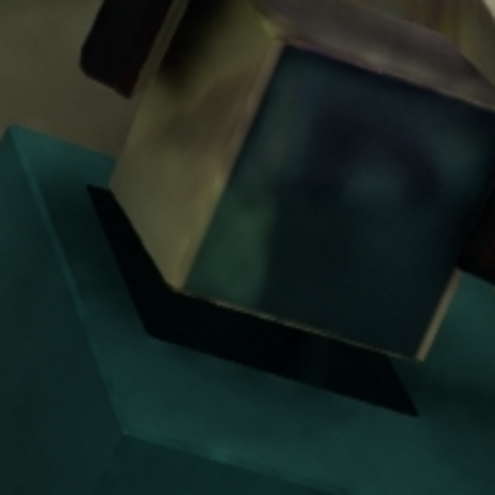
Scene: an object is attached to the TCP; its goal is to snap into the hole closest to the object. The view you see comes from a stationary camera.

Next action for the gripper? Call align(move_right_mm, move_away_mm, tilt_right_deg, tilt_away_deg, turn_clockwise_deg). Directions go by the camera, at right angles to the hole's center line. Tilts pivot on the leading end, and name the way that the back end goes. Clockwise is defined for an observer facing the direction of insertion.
align(0.1, 3.1, 5, -6, -2)
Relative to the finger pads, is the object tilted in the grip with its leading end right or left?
right
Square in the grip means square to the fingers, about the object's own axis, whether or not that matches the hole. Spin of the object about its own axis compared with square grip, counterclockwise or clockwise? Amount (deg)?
counterclockwise, 25°
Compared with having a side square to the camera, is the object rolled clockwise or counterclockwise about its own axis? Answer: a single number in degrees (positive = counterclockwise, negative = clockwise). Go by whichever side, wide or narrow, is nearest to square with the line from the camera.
+23
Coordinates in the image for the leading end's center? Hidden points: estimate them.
(260, 274)
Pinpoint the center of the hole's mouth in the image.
(249, 298)
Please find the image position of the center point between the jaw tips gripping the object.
(298, 172)
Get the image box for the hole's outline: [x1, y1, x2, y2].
[84, 182, 421, 419]
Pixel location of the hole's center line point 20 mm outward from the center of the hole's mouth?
(334, 139)
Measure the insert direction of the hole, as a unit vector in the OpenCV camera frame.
[-0.45, 0.81, 0.38]
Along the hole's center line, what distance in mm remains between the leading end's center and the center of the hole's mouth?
4.2 mm
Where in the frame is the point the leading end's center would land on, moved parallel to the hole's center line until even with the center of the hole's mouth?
(243, 307)
